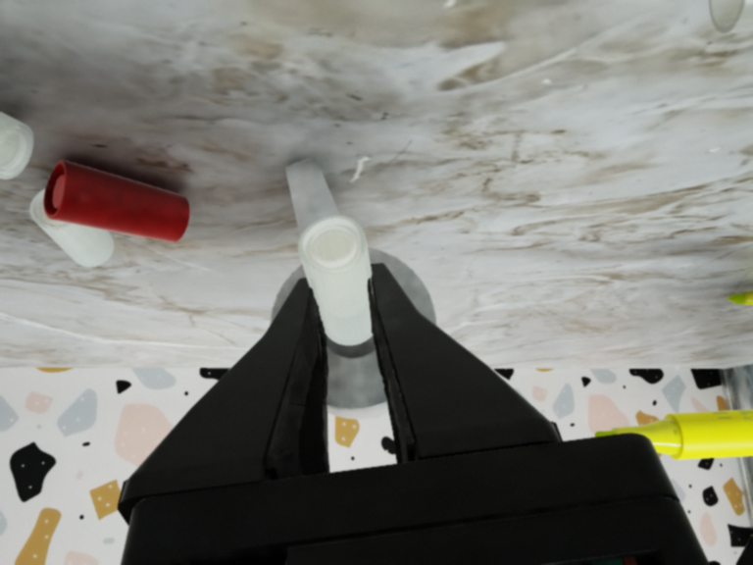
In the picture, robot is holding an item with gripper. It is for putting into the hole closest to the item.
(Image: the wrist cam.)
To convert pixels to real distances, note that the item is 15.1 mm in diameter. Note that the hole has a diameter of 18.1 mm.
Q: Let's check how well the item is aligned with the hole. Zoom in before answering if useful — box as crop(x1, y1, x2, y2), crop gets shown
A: crop(240, 180, 450, 390)
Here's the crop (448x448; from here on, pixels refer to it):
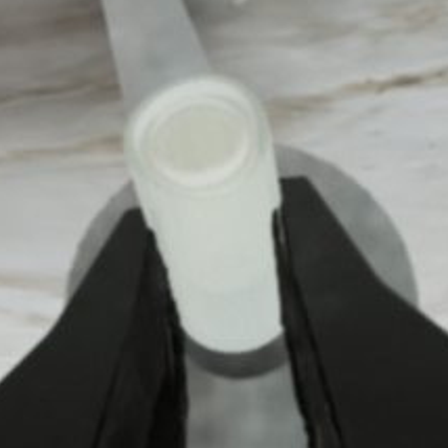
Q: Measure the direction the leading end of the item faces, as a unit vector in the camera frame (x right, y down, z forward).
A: [0.07, 0.50, 0.86]
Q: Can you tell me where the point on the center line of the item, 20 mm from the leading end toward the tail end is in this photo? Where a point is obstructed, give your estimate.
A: (216, 214)
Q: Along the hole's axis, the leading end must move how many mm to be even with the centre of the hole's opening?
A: Unclear from nearly end-on: roughly 0 to 14 mm. A look from the side would settle it.
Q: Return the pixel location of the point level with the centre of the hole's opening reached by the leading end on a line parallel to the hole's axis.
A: (238, 309)
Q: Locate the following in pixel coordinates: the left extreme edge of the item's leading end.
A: (174, 298)
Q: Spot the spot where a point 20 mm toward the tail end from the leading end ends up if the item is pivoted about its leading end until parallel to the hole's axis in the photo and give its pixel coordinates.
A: (226, 256)
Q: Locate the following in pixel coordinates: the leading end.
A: (235, 296)
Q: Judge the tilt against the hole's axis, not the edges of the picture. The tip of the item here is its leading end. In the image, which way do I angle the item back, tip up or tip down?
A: Tip up
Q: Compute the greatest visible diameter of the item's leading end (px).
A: 123 px
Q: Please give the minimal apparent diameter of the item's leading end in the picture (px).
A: 109 px
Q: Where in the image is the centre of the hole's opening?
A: (240, 308)
